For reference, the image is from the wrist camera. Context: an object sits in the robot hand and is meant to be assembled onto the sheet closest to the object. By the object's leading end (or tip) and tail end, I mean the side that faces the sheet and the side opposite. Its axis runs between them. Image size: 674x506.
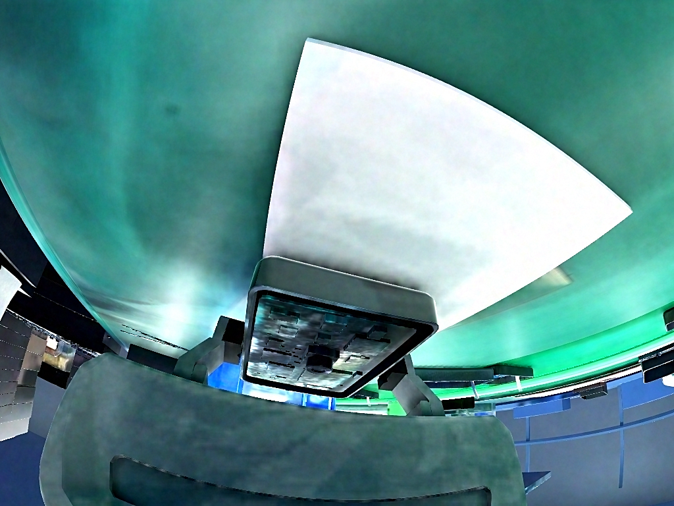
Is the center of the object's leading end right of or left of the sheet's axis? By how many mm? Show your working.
Leading end at [317, 336], sheet at [366, 310]
Gap along the axis ≈ 14.6 mm
Pushed straight on, it lands at [320, 312]
Its miss has a component of 45.4 px left
Scale that way ≈ 1.81 px/mm
Offset = 45.4 / 1.81 = 25.1 mm
Answer: 25.1 mm left
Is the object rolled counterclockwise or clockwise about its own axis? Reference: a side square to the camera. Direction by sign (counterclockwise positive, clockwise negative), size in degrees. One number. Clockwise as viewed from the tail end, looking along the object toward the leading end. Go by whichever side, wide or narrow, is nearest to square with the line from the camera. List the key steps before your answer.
Across its leading end, its midline runs from [250, 321] to [379, 348]
Square to the camera, that would run from [251, 328] to [384, 342]
So it's rolled about 12° clockwise
Answer: -12
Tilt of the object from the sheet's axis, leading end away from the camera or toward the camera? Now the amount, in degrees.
11° away
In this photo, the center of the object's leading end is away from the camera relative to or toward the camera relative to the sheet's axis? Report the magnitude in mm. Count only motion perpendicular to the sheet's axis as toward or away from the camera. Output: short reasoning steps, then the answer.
Leading end at [317, 336], sheet at [366, 310]
Gap along the axis ≈ 14.6 mm
Pushed straight on, it lands at [320, 312]
Its miss has a component of 5.0 px away from the camera
Scale that way ≈ 0.62 px/mm
Offset = 5.0 / 0.62 = 8.1 mm
Answer: 8.1 mm away
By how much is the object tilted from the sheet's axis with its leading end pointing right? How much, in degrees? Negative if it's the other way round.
-2
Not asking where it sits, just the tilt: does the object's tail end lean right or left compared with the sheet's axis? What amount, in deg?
2° right
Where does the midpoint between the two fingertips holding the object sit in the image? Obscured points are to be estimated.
[316, 343]
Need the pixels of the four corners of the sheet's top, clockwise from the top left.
[305, 33], [633, 212], [375, 360], [251, 340]
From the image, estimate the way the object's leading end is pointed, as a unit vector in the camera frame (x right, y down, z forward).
[0.06, -0.73, 0.68]
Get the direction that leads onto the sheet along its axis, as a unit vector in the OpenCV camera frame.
[0.09, -0.85, 0.52]
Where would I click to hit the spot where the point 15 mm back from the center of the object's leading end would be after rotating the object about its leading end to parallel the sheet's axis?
[314, 363]
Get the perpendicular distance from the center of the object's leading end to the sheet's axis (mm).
26.4
